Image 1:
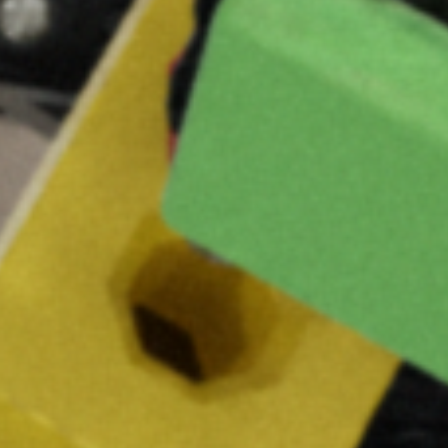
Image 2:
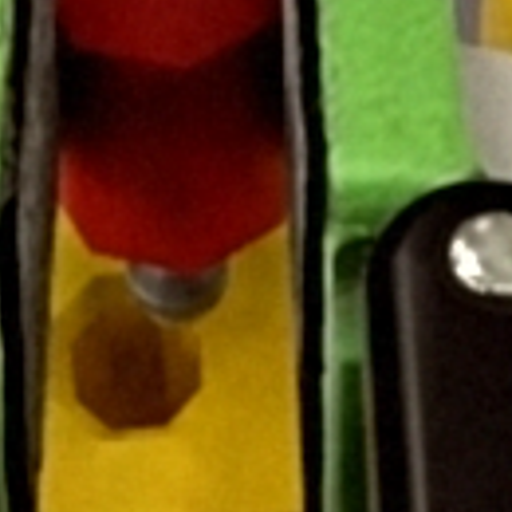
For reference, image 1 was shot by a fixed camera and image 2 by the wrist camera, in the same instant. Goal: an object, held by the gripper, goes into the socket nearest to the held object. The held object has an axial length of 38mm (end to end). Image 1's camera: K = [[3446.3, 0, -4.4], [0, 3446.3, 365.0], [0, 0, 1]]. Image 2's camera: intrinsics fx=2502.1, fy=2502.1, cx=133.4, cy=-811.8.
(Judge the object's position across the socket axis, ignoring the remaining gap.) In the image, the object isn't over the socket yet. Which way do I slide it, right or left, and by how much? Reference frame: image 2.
Left, 3.3 mm

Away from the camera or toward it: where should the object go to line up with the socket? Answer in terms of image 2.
Toward it

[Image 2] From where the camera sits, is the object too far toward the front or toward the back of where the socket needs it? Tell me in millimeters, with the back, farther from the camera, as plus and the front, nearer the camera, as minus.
+2.0 mm

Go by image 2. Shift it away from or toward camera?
Toward
